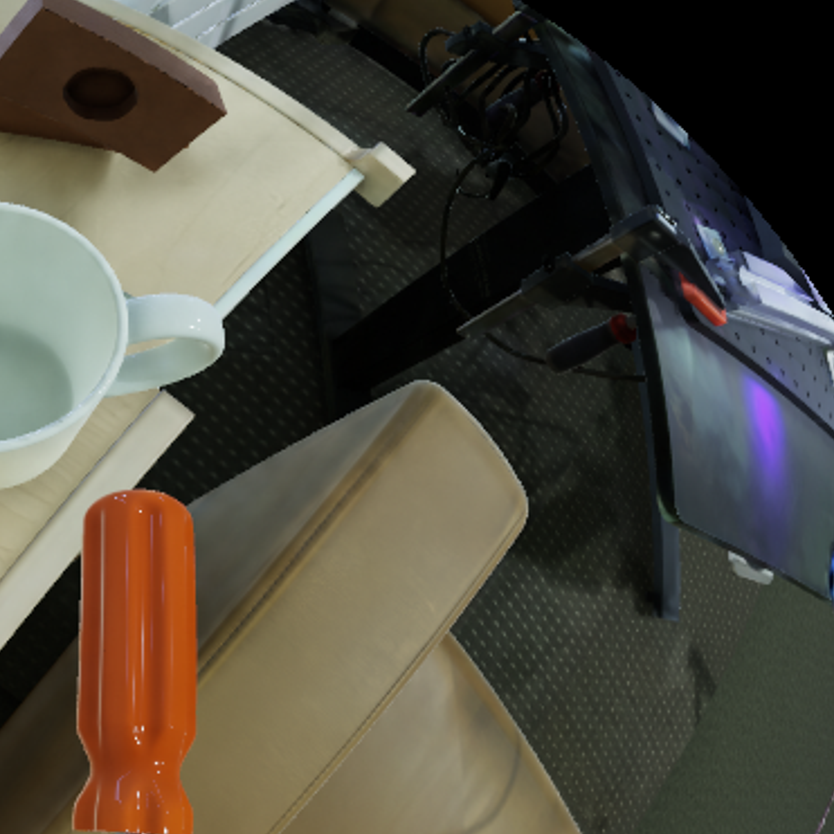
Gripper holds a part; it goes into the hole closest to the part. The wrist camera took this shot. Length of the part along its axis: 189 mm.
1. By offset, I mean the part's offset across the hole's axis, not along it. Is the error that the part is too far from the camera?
No

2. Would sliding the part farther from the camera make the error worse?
No
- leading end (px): (137,507)
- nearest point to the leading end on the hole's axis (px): (128,522)
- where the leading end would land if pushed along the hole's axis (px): (104,79)
